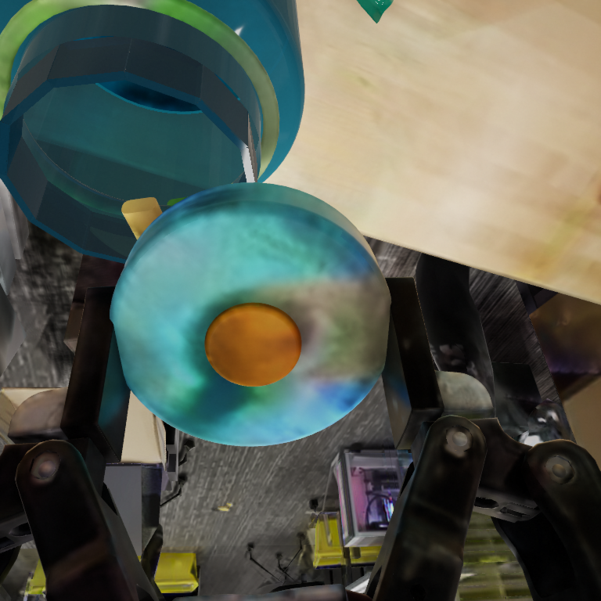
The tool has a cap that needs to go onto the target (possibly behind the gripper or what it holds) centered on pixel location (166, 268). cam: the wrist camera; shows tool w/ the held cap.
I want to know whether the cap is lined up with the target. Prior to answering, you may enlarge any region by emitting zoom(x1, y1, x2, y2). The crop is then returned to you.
zoom(70, 130, 430, 490)
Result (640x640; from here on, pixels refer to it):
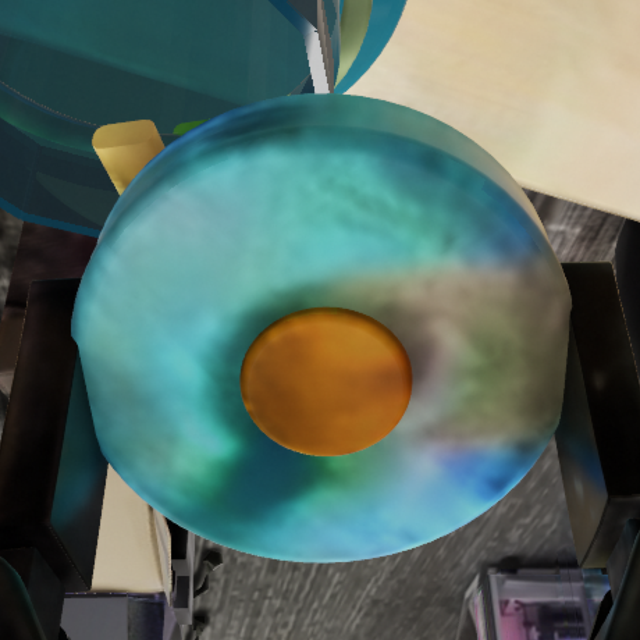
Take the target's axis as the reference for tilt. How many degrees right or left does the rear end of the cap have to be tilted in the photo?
2° right.
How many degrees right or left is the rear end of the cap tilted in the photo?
2° left.
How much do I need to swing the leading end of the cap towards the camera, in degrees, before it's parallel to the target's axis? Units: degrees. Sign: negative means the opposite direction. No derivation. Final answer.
+26
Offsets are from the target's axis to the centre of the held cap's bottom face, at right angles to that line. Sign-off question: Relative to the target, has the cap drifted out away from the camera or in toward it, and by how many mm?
In toward the camera, 4.7 mm
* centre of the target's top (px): (172, 245)
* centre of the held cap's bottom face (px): (327, 318)
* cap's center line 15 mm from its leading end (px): (328, 370)
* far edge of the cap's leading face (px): (307, 503)
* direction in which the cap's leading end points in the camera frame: [-0.08, -0.45, 0.89]
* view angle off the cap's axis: 28 deg
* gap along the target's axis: 16.3 mm
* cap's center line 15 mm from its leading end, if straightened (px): (329, 405)
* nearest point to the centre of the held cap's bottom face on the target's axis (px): (163, 329)
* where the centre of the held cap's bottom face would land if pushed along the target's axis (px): (326, 235)
